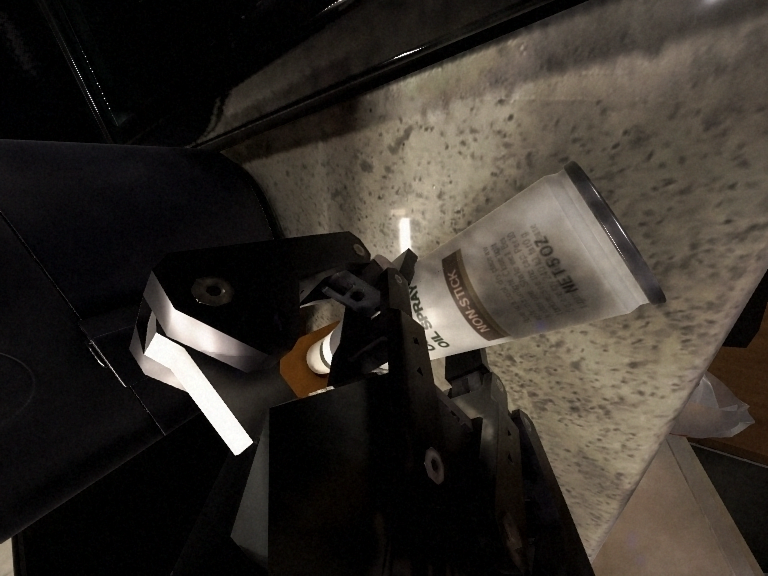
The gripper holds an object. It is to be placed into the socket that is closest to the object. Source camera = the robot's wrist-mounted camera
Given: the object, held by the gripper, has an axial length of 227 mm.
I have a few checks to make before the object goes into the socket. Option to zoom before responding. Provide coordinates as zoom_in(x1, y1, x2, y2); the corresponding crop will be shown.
zoom_in(260, 300, 360, 400)
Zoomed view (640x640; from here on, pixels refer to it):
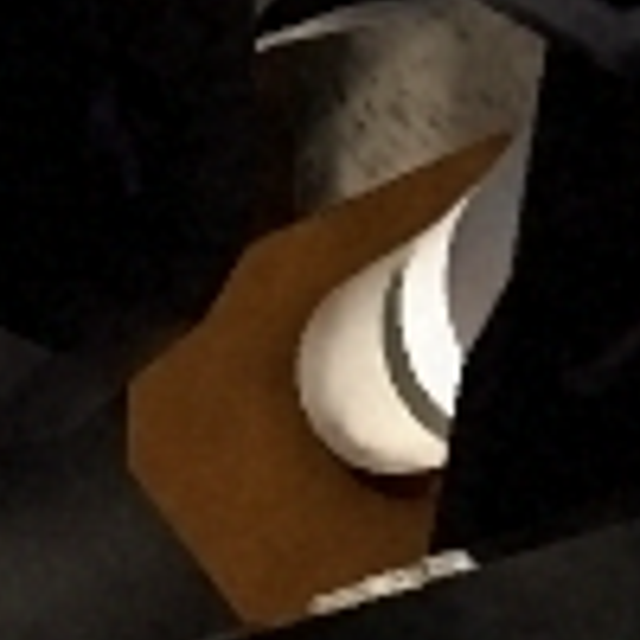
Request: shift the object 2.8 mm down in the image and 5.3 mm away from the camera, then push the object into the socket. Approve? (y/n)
No. Swing the object's tail end 3° away from the camera, pivoting on its leading end. Then make that move, and guide it straight in.
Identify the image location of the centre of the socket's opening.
(414, 378)
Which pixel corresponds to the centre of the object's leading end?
(386, 372)
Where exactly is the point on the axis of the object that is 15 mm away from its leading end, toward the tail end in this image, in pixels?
(427, 353)
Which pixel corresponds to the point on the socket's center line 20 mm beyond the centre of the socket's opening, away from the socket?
(475, 348)
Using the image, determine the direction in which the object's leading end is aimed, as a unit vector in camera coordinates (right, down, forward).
[-0.61, 0.40, 0.68]
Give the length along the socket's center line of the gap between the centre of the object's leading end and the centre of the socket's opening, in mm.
2.2
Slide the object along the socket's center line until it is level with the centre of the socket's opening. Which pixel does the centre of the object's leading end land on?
(379, 375)
